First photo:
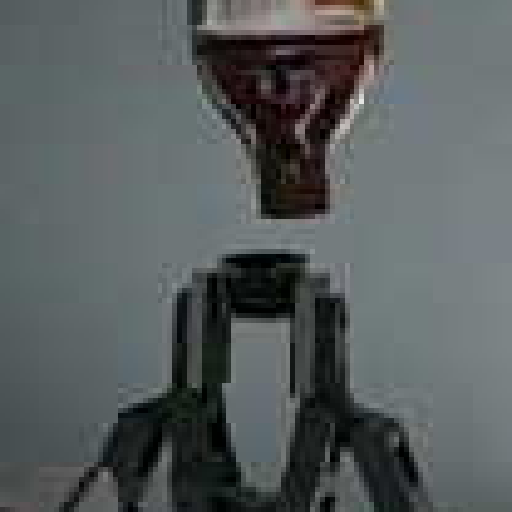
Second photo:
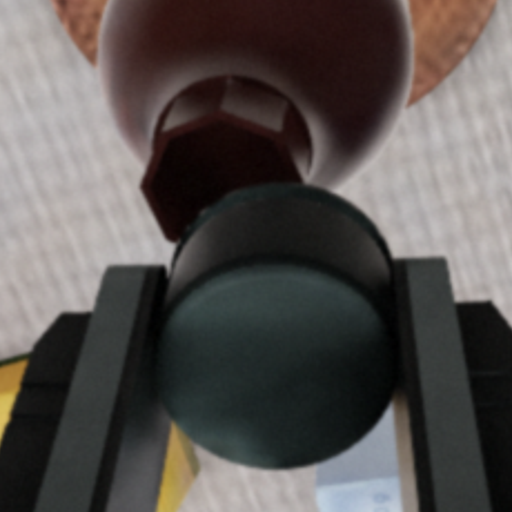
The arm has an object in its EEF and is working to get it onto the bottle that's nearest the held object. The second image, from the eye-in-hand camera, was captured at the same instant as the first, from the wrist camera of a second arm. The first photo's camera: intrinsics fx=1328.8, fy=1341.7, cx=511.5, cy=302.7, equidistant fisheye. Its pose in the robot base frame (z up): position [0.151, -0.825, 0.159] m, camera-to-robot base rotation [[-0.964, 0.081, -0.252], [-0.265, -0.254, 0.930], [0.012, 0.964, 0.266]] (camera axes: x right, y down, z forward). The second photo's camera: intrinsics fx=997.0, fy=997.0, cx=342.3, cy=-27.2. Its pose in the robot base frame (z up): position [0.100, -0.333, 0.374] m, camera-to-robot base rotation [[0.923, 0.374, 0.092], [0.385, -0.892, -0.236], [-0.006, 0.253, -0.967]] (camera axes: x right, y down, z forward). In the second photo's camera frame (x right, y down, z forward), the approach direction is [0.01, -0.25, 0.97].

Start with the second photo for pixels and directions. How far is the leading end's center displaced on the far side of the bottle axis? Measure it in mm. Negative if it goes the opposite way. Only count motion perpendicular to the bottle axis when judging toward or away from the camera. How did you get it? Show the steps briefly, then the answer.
The second photo: leading end at [283, 284], bottle at [222, 187]
The first photo: leading end at [262, 259], bottle at [294, 212]
Let g be the gap along the axis, d the offset away from the second photo's camera, and s the offset to the right in the second photo
s ≈ 10.6 mm
In the second photo it looks 10.1 mm out along the axis: 0.46 g + 0.88 d - 0.07 s = 10.1
In the first photo it looks 14.7 mm out along the axis: 0.98 g + 0.19 d - 0.02 s = 14.7
Solving: g = 14.3 mm, d = 4.9 mm
Answer: 4.9
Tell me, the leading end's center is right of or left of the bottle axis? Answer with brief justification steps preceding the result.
Leading end at [283, 284], bottle at [222, 187]
Gap along the axis ≈ 14.3 mm
Pushed straight on, it lands at [289, 229]
Its miss has a component of 73.7 px right
Scale that way ≈ 6.93 px/mm
Offset = 73.7 / 6.93 = 10.6 mm
Answer: Right
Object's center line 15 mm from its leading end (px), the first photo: [264, 304]
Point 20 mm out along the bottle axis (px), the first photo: [297, 272]
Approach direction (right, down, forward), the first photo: [-0.01, -0.96, -0.27]
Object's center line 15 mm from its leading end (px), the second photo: [276, 357]
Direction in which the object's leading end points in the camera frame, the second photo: [-0.01, -0.27, 0.96]
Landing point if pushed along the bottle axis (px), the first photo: [259, 216]
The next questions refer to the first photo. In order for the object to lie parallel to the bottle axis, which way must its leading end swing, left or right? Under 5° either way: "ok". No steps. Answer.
ok
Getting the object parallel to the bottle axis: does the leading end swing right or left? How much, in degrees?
Left, 1°
